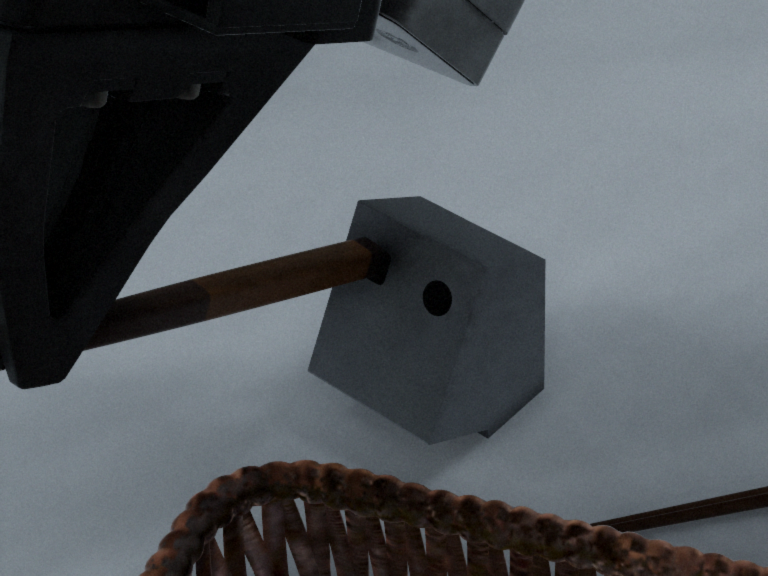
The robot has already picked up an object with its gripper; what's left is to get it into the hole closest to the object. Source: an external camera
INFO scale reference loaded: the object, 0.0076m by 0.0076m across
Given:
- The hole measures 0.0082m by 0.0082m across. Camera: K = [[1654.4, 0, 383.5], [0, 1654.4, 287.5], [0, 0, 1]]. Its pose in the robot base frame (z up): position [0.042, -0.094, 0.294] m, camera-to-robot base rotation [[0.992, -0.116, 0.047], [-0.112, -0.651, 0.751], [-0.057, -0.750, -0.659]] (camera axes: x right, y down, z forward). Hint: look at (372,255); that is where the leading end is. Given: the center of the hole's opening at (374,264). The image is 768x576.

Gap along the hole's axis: 1.8 mm
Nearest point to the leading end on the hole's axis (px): (369,264)
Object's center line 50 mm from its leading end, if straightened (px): (224,271)
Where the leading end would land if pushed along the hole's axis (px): (377,255)
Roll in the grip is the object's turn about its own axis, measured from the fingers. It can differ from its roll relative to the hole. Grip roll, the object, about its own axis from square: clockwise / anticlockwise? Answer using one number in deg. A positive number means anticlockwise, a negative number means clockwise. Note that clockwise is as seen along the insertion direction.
-6
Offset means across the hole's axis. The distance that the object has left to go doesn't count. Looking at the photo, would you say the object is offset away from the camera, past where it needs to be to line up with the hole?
No
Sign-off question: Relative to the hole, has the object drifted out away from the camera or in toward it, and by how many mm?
In toward the camera, 1.0 mm
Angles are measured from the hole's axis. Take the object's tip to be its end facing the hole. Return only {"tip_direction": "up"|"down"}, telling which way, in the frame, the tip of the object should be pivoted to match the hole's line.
{"tip_direction": "down"}
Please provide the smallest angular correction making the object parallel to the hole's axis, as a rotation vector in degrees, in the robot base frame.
[-4, 5, 0]
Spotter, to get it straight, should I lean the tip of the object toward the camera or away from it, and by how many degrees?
Away from the camera, 4°
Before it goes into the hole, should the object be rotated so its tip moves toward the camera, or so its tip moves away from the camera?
It should be rotated so its tip moves away from the camera.
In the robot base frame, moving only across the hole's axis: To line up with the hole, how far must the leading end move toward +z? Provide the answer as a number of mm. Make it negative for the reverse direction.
-2.0
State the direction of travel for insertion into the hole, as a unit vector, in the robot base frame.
[0.65, 0.58, -0.49]
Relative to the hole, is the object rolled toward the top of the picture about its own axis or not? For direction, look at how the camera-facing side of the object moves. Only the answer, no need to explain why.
No
